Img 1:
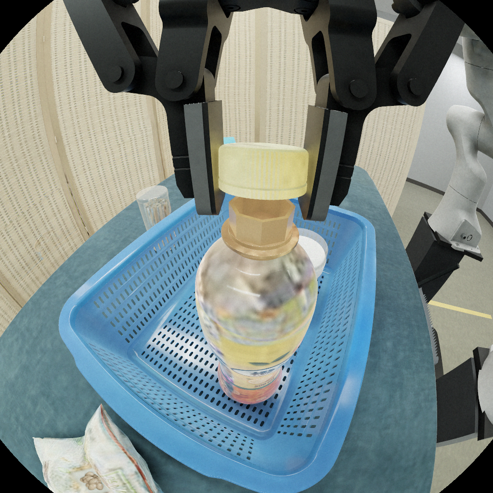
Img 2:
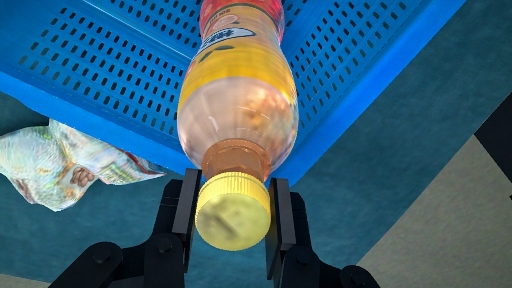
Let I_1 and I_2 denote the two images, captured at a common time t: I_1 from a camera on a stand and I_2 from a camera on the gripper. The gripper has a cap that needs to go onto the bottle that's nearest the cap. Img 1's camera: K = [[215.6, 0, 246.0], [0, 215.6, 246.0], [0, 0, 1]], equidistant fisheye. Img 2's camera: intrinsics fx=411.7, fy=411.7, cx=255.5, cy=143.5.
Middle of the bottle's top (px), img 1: (262, 203)
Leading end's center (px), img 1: (262, 186)
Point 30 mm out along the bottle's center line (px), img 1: (267, 122)
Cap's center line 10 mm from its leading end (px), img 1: (263, 157)
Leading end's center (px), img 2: (233, 202)
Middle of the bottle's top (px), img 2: (235, 185)
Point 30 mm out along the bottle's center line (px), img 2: (234, 240)
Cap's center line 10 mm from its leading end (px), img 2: (233, 217)
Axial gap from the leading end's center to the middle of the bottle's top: 8.1 mm
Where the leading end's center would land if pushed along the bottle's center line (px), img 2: (234, 189)
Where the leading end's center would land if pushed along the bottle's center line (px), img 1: (261, 206)
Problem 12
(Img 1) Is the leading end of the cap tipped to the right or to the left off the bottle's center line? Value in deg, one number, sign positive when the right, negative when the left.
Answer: 1
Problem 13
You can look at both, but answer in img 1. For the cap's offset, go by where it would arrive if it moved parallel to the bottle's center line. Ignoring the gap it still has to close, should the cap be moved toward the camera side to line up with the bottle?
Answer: No
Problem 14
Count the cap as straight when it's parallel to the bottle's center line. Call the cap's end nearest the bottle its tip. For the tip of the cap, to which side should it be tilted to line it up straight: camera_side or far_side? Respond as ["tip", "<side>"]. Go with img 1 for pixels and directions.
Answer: ["tip", "far_side"]
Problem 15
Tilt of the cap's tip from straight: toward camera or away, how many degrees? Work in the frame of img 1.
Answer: Toward, 9°
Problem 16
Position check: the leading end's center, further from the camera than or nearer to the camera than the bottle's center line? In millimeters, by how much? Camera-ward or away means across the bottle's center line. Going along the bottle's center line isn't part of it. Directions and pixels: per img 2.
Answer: 1.9 mm further
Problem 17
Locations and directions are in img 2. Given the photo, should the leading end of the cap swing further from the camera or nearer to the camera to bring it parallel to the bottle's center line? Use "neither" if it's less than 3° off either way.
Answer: Nearer
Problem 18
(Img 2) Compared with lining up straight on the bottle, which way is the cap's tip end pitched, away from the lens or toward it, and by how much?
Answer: Away from the lens, 9°
